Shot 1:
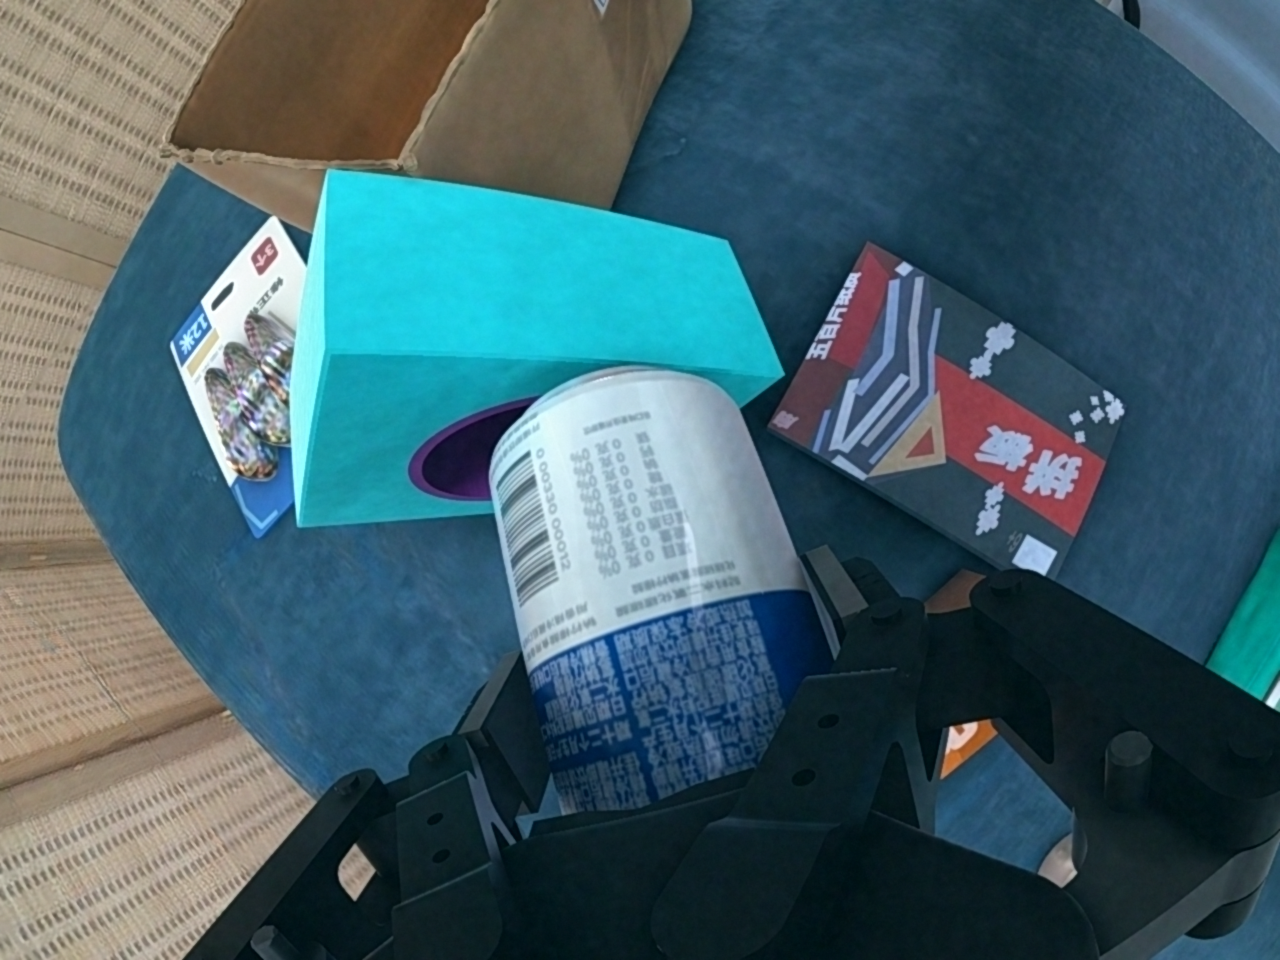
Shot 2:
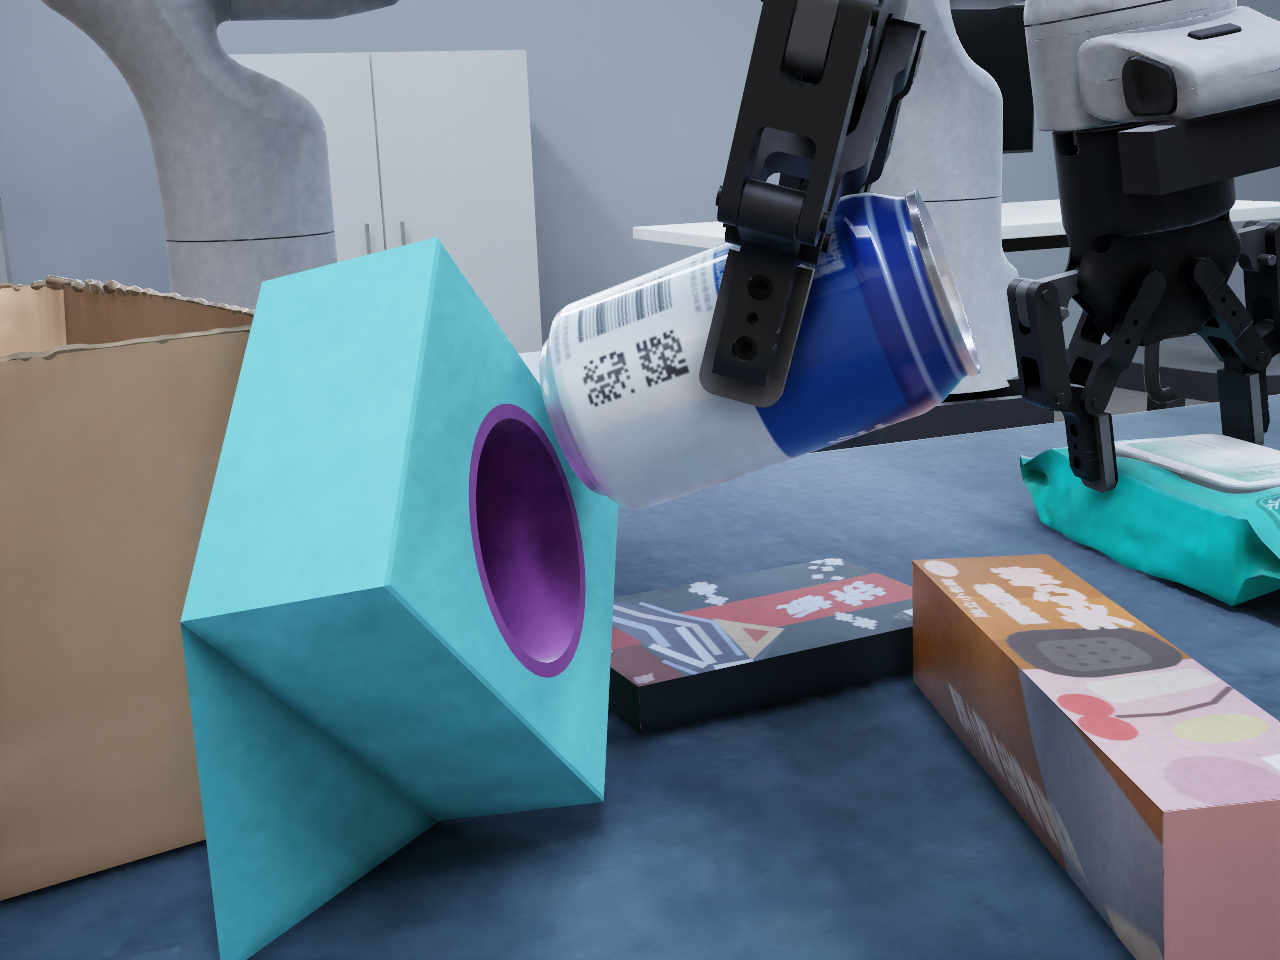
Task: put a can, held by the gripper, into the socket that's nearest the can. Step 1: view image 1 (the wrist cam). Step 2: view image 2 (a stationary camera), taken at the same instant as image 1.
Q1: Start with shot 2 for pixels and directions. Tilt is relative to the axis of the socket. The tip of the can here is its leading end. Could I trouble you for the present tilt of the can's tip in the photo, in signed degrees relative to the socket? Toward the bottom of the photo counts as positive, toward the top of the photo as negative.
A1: +8°
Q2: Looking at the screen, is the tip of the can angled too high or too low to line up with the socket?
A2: Too low
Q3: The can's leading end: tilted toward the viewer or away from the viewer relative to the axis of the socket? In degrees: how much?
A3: 1° toward
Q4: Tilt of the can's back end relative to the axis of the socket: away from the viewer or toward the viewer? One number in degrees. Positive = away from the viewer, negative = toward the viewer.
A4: 1
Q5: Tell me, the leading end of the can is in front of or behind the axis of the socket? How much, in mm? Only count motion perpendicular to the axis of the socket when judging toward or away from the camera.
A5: 25.9 mm behind
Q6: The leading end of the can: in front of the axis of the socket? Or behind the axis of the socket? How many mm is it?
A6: 25.9 mm behind
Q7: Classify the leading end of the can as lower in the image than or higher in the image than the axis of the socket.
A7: higher
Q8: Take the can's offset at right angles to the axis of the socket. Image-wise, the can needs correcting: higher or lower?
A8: Lower
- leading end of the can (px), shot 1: (608, 424)
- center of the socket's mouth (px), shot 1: (532, 455)
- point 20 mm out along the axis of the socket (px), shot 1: (546, 515)
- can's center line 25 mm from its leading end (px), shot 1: (633, 512)
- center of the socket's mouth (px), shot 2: (531, 539)
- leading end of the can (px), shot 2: (577, 417)
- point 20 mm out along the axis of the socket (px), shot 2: (597, 527)
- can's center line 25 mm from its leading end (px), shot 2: (653, 389)
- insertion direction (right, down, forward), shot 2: [-0.93, 0.18, 0.31]
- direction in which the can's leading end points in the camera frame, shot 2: [-0.90, 0.31, 0.30]
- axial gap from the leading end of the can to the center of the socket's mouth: 10.8 mm
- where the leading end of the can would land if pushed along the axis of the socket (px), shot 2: (543, 424)
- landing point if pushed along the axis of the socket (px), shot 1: (598, 387)
